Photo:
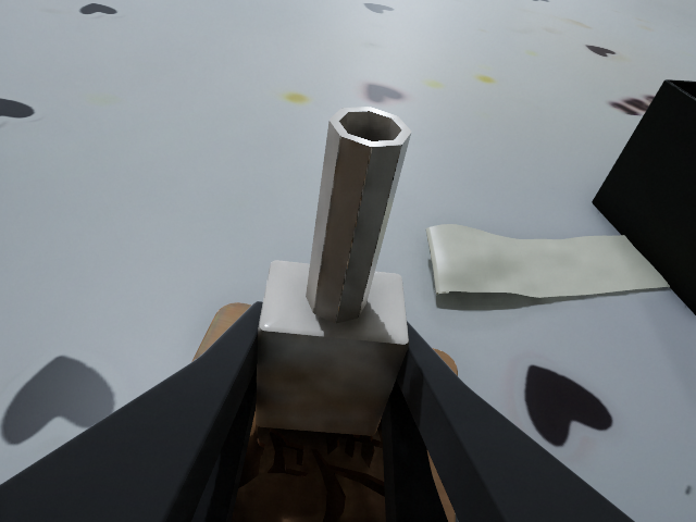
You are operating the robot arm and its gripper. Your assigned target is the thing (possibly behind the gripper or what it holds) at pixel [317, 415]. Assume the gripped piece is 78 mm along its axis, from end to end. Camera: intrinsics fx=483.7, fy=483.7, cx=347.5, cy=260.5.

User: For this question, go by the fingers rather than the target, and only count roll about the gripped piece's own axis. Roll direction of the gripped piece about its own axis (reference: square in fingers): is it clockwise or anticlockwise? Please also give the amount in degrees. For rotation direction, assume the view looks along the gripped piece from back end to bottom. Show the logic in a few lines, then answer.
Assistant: Across its bottom, its midline runs from (260, 390) to (374, 400)
Square in the fingers, that would run from (260, 390) to (374, 401)
So it's rolled about 1° anticlockwise
Answer: 1° anticlockwise

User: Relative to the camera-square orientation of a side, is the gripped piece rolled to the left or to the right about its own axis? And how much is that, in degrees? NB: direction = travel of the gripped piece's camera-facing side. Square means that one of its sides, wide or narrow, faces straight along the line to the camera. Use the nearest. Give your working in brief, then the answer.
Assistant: Across its bottom, its midline runs from (260, 390) to (374, 400)
Square to the camera, that would run from (261, 385) to (374, 406)
So it's rolled about 7° to the right
Answer: 7° right

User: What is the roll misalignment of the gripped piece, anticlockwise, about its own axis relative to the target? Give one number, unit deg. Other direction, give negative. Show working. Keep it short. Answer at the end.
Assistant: Across its bottom, its midline runs from (260, 390) to (374, 400)
Matched to the target, that would run from (262, 382) to (373, 409)
So it's rolled about 10° anticlockwise
Answer: 10

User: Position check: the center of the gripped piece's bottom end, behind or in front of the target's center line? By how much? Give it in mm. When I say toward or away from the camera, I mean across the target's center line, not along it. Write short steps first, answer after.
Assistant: Bottom at (317, 395), target at (317, 415)
Gap along the axis ≈ 2.8 mm
Pushed straight on, it lands at (316, 401)
Its miss has a component of 13.4 px away from the viewer
Scale that way ≈ 3.44 px/mm
Offset = 13.4 / 3.44 = 3.9 mm
Answer: 3.9 mm behind

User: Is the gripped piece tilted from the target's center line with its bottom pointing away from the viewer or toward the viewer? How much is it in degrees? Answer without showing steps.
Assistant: 0°

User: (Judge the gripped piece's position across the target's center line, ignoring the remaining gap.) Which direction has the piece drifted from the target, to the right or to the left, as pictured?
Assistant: It has drifted to the left.

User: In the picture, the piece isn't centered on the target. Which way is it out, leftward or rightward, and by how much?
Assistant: Leftward, 0.9 mm

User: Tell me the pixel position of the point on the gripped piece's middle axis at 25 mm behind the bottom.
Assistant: (329, 337)

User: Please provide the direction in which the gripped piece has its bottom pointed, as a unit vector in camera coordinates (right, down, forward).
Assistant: [-0.15, 0.72, 0.67]

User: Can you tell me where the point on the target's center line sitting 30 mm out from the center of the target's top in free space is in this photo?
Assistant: (331, 346)
